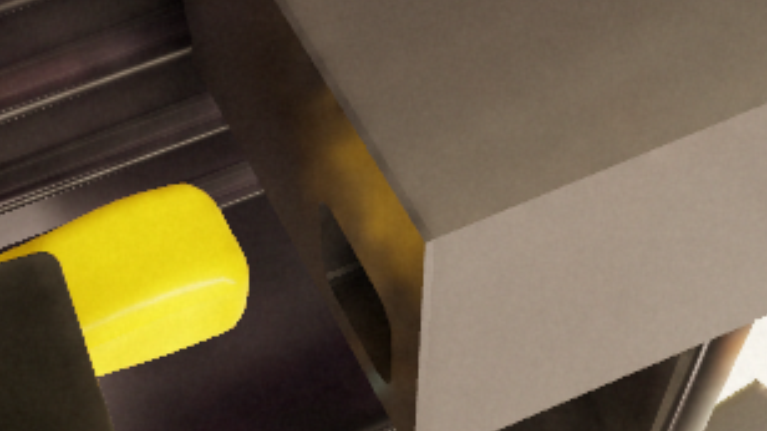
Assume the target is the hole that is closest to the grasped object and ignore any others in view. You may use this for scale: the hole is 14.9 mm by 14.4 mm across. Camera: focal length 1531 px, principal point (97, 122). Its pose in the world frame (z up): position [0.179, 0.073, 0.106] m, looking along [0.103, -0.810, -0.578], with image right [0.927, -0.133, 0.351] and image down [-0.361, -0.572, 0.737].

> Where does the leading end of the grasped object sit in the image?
(233, 246)
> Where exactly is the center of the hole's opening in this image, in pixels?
(355, 294)
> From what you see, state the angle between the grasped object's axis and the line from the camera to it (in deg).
77 deg
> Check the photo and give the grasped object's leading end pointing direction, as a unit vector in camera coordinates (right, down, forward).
[0.93, -0.33, 0.16]
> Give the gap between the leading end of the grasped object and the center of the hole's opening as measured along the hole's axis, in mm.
8.3 mm
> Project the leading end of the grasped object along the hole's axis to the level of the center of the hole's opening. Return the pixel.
(315, 213)
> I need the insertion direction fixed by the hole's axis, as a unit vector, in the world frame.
[1.00, 0.00, 0.00]
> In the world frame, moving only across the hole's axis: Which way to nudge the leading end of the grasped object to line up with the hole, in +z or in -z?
+z
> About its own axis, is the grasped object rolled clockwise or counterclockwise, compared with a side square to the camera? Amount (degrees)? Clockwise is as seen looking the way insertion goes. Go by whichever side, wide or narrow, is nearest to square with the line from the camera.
Counterclockwise, 25 deg
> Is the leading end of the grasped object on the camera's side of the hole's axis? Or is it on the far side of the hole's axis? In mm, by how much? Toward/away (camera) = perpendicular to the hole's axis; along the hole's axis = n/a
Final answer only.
Far side, 2.4 mm
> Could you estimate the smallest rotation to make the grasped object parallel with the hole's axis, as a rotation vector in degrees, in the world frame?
[0, -1, 4]
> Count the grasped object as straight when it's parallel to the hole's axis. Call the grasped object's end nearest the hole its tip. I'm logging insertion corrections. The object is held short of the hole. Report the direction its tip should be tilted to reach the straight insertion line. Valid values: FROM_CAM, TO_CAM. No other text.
TO_CAM
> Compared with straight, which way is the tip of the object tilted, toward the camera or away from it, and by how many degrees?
Away from the camera, 4°
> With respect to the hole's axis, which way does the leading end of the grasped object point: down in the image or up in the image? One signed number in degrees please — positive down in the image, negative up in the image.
1
